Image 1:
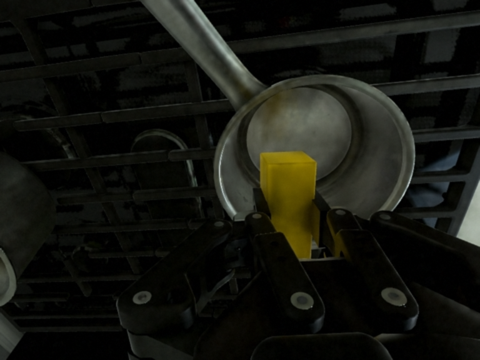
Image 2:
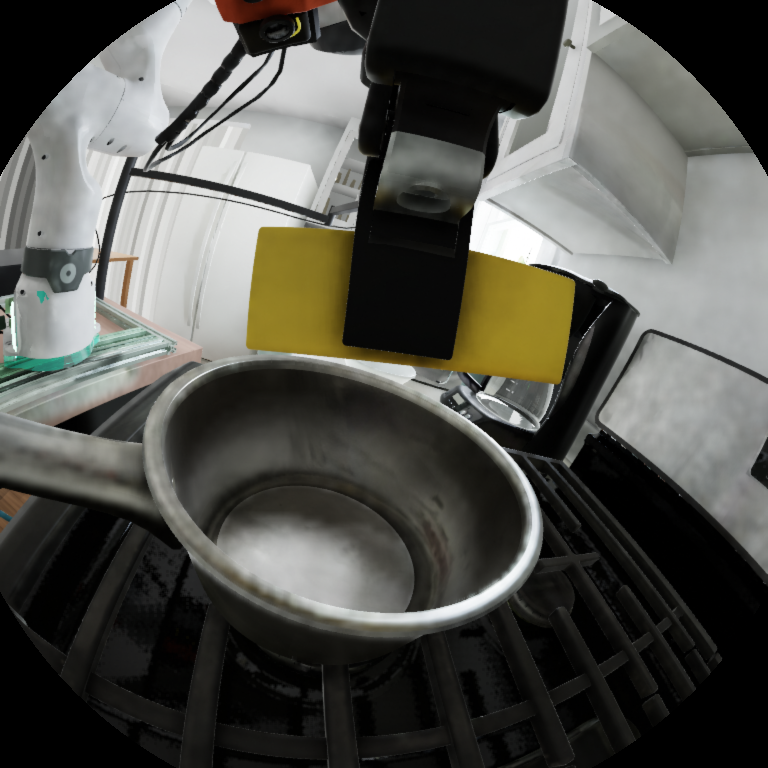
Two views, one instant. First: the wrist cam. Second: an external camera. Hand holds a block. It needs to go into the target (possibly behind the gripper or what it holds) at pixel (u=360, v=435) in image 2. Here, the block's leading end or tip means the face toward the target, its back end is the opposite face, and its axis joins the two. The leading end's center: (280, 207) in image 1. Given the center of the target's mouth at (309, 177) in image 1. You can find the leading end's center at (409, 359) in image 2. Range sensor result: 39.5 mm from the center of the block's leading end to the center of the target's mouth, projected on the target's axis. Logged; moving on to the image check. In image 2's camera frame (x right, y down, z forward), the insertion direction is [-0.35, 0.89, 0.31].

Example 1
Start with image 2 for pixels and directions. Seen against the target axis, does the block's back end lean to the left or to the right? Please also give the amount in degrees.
14 deg left
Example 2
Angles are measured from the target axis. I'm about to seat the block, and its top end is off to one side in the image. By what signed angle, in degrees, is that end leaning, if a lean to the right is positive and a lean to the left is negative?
-14°
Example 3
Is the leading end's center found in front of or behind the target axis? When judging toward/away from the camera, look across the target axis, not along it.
in front
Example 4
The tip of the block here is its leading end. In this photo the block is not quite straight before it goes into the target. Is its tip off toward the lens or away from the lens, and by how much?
Toward the lens, 5°
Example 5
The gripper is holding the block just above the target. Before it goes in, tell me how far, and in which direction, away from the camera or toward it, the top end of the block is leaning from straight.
5 degrees, away from the camera
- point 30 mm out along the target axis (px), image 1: (316, 199)
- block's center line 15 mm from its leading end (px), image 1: (285, 217)
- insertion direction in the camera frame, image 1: [0.06, -0.52, 0.85]
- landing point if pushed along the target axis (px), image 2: (360, 476)
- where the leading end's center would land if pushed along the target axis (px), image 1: (277, 177)
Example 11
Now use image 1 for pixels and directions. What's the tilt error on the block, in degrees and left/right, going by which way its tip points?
10° left
